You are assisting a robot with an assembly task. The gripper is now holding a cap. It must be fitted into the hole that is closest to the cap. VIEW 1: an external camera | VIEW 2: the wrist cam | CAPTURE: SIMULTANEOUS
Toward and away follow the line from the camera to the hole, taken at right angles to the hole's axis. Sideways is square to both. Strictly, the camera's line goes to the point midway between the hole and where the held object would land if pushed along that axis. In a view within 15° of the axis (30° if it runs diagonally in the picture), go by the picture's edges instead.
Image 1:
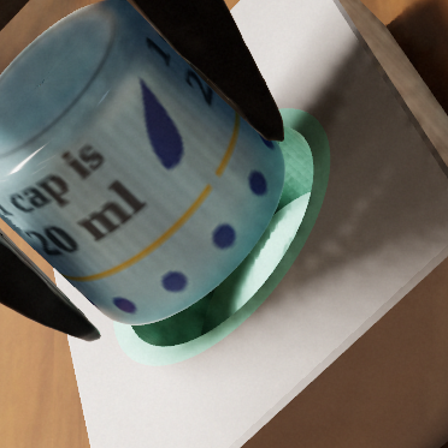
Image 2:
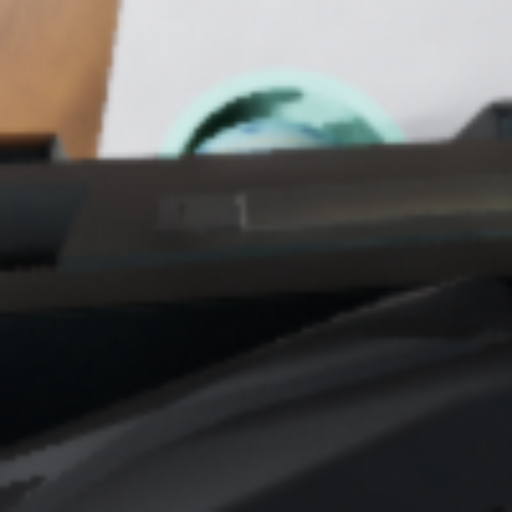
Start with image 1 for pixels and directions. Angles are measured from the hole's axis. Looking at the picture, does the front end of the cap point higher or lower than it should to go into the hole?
lower

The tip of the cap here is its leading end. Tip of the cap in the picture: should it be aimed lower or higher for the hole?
higher

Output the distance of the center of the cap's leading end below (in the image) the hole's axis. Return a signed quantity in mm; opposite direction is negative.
1.6

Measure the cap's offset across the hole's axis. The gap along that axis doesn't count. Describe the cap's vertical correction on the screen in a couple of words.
Move it up

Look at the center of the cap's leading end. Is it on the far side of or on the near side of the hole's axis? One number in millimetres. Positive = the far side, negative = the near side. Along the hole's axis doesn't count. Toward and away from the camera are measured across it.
-1.8

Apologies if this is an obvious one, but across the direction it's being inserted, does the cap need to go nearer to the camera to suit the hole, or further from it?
further
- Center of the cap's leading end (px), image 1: (193, 231)
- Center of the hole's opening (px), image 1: (216, 234)
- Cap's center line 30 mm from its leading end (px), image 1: (41, 84)
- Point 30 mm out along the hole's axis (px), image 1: (53, 108)
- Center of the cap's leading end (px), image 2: (275, 224)
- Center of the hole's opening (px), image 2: (286, 203)
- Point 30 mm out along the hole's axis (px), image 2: (269, 283)
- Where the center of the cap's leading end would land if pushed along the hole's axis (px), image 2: (277, 215)
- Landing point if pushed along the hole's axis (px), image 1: (214, 246)
